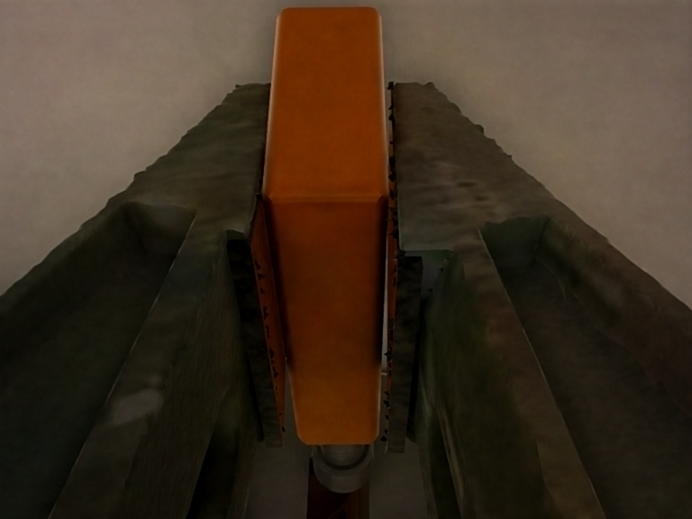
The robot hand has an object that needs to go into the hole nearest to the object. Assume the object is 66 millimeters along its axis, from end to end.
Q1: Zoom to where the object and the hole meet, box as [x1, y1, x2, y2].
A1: [210, 229, 500, 519]
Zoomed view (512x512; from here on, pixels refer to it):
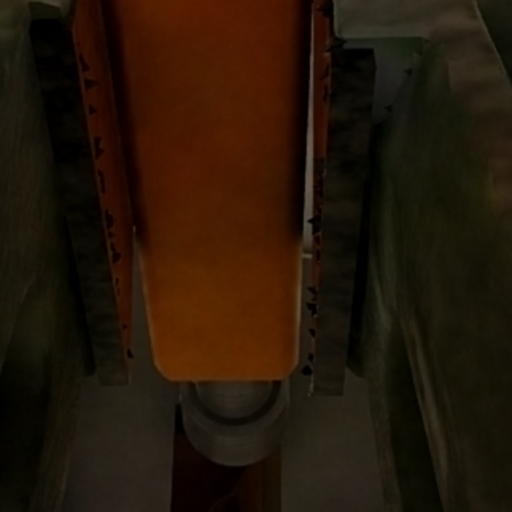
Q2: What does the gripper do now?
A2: Swing the object's tail end 15 degrees to the right, pivoting on its leading end. Shift the object 2.6 mm to the right and 1.9 mm toward the top of the picture. Then slide it straight in.
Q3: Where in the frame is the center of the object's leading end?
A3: [235, 418]
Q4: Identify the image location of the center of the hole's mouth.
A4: [227, 463]
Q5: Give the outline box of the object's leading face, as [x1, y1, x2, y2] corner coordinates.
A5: [183, 369, 287, 469]
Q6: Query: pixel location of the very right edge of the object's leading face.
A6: [288, 418]
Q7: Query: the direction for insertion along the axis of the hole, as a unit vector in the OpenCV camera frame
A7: [-0.25, 0.61, 0.76]
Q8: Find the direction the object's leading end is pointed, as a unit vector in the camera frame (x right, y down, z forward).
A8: [0.01, 0.60, 0.80]
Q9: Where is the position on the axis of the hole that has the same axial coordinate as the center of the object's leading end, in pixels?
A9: [268, 399]
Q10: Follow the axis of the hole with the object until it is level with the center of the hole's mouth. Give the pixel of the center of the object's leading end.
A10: [197, 481]
